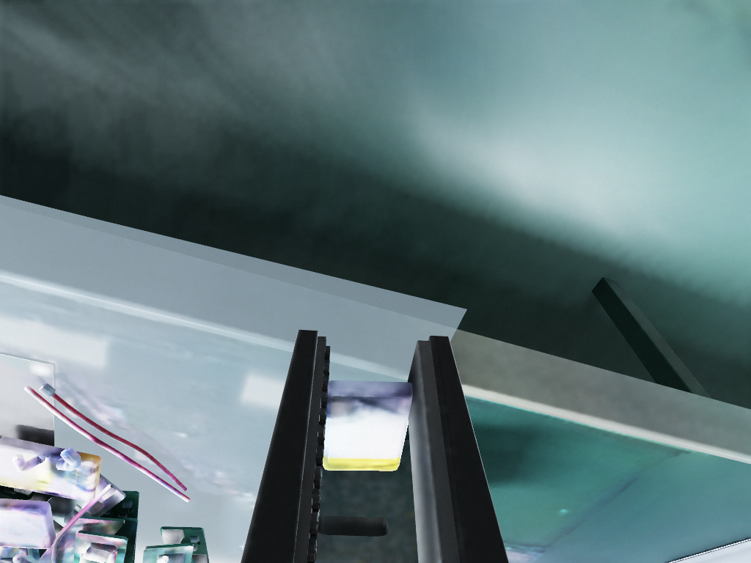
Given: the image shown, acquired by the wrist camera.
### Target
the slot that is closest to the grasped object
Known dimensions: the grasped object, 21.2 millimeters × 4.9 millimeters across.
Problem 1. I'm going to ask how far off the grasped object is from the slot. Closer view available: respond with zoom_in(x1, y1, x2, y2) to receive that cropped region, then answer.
zoom_in(270, 330, 480, 540)
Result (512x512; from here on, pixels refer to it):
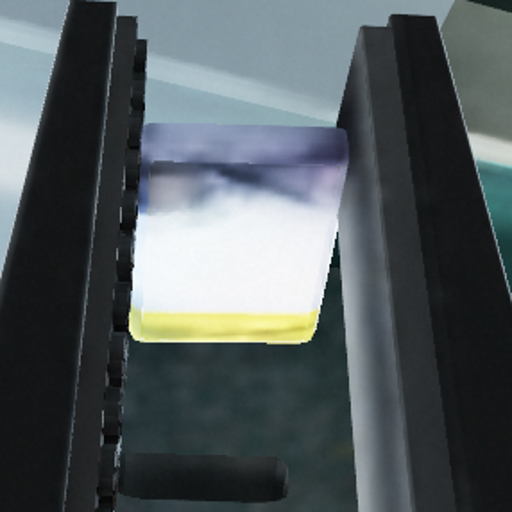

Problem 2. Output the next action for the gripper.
Move the grasped object 3.4 mm nearer to the camera. Then guide it straight in.

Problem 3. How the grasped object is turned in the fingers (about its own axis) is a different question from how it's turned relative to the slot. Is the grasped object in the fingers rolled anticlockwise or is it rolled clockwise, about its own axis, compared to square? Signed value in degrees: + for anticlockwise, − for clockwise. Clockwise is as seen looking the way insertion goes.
1.3

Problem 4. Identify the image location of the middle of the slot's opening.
[202, 477]

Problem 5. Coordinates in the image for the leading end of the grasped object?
[221, 329]

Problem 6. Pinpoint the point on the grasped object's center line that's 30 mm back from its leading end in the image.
[243, 156]

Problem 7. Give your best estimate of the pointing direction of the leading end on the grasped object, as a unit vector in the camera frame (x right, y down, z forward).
[-0.09, 0.81, 0.58]

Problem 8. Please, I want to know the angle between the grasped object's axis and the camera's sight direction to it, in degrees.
32.1°

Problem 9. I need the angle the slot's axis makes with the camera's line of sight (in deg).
27.6°

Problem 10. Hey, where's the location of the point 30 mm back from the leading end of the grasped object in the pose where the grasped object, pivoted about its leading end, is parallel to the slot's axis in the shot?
[247, 149]

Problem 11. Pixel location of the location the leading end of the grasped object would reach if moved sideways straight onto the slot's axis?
[219, 356]
